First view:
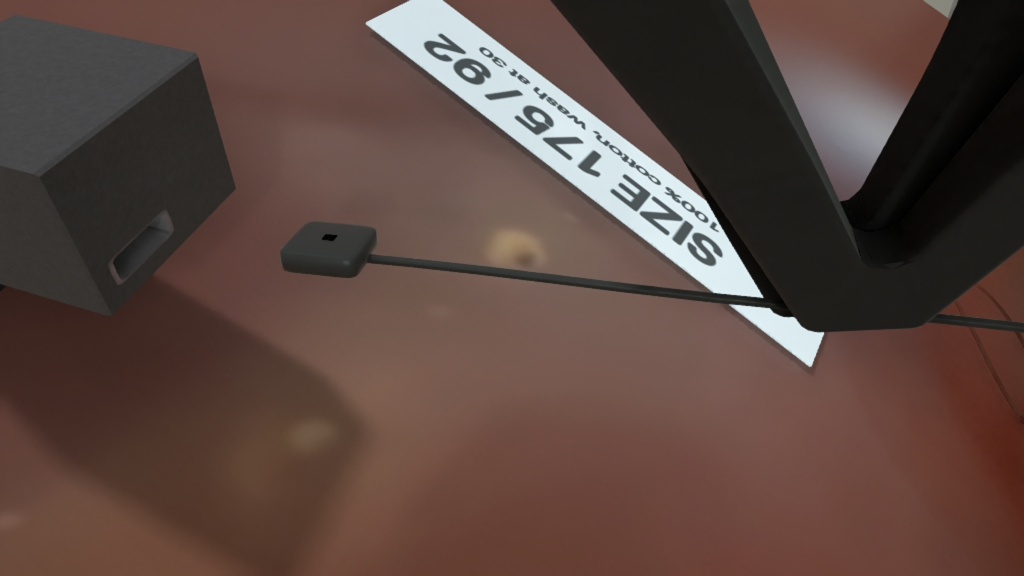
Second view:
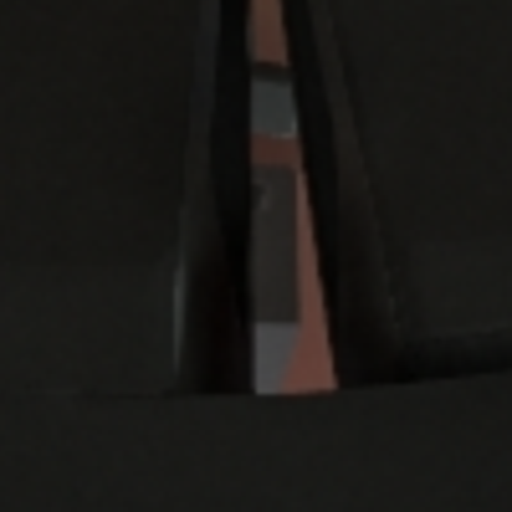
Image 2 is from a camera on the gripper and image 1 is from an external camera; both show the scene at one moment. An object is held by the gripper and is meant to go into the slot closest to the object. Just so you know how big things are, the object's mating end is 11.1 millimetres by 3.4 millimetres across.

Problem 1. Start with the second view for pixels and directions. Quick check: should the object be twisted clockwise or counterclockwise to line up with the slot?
counterclockwise
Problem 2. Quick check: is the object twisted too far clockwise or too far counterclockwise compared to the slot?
clockwise
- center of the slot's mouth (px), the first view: [142, 246]
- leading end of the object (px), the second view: [249, 123]
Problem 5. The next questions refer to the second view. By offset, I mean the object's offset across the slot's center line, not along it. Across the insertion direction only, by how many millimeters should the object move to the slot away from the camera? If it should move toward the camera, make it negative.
+10 mm
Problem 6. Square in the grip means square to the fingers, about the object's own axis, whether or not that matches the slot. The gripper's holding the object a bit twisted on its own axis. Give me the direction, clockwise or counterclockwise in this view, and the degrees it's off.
Clockwise, 18°
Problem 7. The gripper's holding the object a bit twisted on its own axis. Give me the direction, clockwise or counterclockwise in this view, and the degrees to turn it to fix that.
Counterclockwise, 18°
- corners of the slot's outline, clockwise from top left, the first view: [111, 261], [163, 211], [171, 233], [121, 282]
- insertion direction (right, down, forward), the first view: [-0.95, -0.24, 0.18]
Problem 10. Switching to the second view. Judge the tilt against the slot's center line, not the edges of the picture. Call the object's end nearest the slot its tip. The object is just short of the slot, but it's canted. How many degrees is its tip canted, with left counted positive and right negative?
-7°
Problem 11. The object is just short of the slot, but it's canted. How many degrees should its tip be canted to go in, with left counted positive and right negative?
+7°
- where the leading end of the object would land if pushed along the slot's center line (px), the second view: [219, 251]
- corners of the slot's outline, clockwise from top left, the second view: [170, 174], [266, 183], [266, 210], [168, 201]
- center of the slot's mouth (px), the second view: [217, 192]
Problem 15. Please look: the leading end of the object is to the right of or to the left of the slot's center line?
right
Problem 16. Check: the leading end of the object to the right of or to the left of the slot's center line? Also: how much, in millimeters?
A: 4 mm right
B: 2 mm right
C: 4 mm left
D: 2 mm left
B
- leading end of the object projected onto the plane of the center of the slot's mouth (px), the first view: [119, 199]
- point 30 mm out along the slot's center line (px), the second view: [248, 53]
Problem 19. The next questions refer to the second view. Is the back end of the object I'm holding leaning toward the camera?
Yes.
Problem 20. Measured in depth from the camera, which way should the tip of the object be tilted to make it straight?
Toward the camera
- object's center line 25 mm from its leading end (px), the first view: [467, 264]
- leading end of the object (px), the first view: [292, 244]
